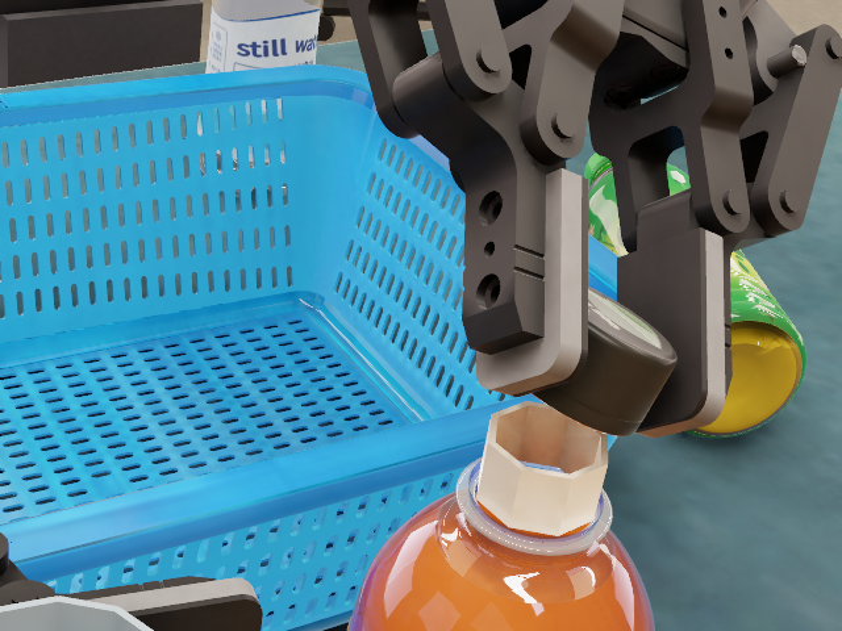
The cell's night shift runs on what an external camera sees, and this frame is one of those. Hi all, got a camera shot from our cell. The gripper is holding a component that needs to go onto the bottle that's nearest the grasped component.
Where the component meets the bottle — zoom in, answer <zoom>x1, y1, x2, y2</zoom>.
<zoom>400, 280, 710, 590</zoom>
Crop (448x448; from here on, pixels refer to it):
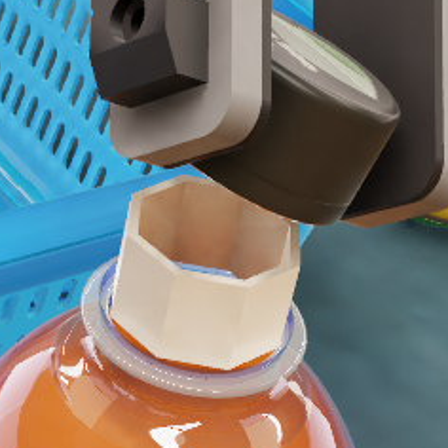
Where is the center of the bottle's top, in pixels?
(215, 229)
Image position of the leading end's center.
(237, 158)
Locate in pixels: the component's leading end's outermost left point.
(137, 99)
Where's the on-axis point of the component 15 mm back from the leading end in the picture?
(297, 64)
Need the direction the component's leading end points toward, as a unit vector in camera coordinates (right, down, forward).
[-0.48, 0.83, 0.28]
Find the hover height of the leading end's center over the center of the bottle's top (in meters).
0.0133 m
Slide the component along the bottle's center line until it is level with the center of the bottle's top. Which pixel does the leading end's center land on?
(219, 239)
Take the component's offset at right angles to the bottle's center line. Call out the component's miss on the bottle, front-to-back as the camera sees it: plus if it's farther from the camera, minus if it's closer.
-2.1 mm
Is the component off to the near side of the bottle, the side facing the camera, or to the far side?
near
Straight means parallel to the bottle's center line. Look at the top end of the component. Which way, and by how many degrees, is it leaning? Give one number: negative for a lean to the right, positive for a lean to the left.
-18°
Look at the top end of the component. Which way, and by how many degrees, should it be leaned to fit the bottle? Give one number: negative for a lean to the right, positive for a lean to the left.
+18°
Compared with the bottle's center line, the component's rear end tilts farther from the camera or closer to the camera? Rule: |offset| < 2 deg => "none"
farther
